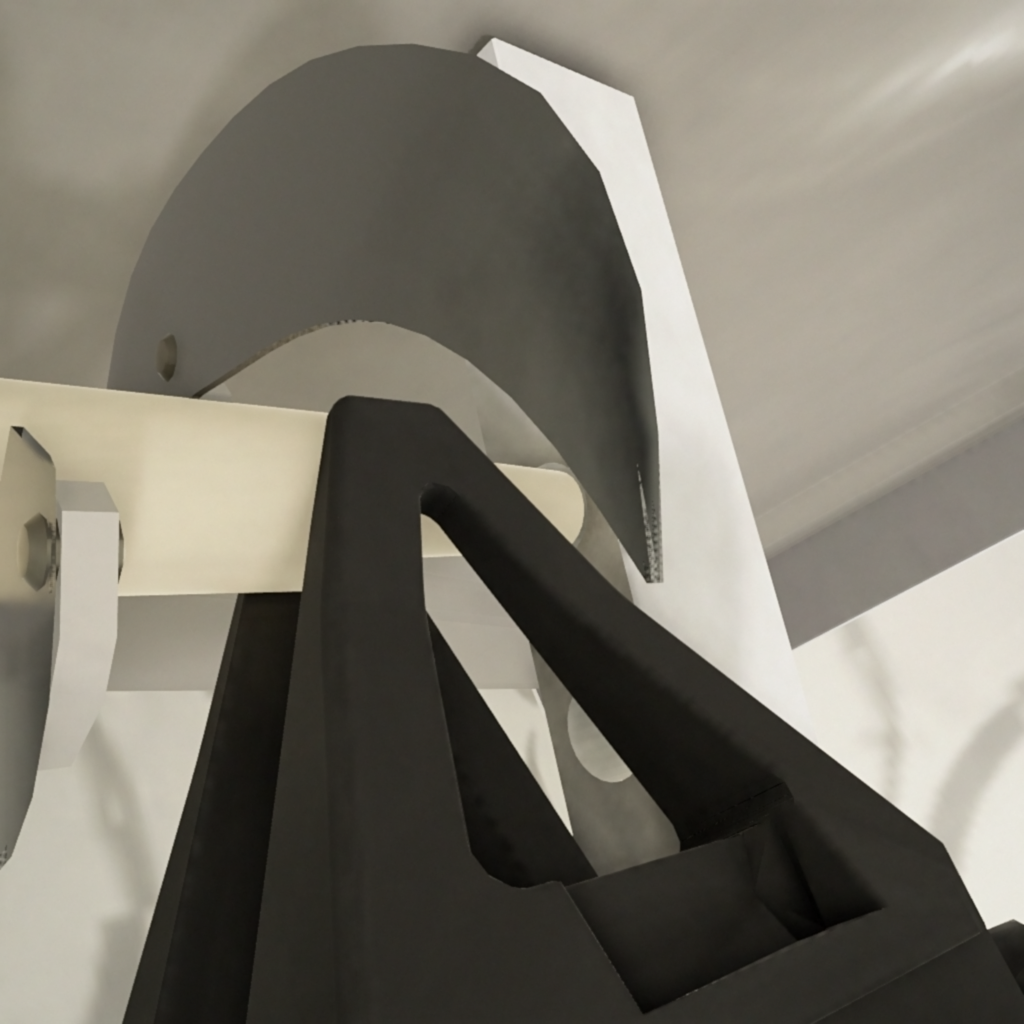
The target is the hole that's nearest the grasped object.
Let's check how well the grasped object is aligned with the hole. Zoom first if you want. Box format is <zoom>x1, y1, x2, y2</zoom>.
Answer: <zoom>500, 440, 670, 610</zoom>
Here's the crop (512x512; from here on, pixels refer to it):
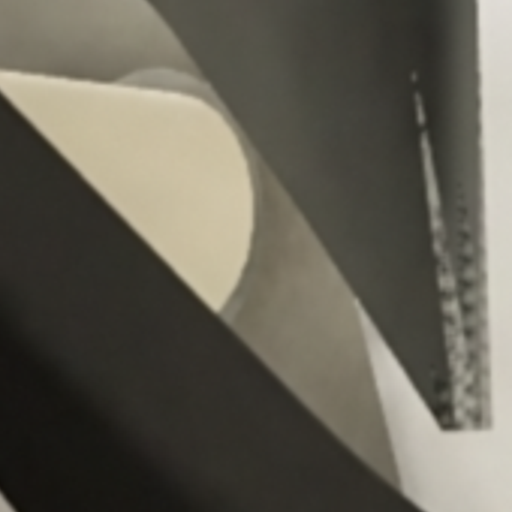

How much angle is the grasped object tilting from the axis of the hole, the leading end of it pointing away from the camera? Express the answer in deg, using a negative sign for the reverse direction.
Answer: -3

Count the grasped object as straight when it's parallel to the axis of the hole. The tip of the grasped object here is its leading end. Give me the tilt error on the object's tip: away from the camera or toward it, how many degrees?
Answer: Toward the camera, 3°

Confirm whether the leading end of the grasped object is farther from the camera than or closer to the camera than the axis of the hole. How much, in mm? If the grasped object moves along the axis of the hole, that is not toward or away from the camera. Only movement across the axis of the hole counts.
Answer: closer, 4.0 mm

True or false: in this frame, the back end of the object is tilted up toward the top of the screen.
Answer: True

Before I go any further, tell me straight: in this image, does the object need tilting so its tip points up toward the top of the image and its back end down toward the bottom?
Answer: Yes
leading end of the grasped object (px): [169, 214]
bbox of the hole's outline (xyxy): [56, 68, 263, 360]
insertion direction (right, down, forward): [0.74, -0.02, 0.67]
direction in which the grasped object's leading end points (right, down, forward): [0.77, 0.03, 0.63]
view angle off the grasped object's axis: 48°
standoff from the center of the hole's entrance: 3.0 mm
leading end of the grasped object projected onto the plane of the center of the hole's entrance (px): [211, 213]
